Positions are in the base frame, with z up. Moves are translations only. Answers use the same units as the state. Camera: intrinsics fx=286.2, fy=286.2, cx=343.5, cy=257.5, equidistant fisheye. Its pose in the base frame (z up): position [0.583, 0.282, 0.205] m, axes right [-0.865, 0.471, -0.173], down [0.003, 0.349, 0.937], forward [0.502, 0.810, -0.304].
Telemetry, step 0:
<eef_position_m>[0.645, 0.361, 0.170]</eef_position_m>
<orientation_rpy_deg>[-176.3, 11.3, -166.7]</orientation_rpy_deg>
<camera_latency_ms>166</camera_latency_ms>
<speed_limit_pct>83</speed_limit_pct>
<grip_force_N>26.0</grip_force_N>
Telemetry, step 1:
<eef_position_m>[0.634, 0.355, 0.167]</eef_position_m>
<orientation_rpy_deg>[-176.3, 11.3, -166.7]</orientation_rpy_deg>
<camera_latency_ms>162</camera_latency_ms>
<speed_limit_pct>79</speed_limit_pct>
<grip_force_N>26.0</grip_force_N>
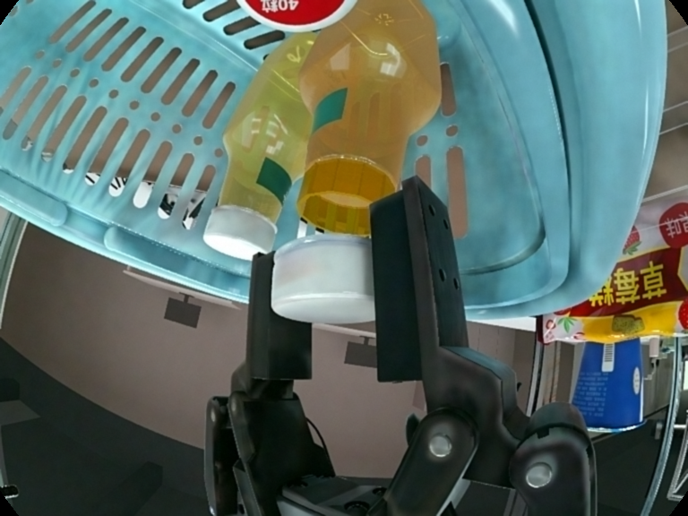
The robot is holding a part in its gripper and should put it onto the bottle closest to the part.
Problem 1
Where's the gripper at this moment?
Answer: [0.634, 0.355, 0.167]
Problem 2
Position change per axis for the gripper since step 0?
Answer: [-0.011, -0.006, -0.003]
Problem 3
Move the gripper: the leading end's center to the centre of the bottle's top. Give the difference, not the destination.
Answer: [0.000, 0.000, -0.016]
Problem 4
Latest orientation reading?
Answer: [-176.3, 11.3, -166.7]
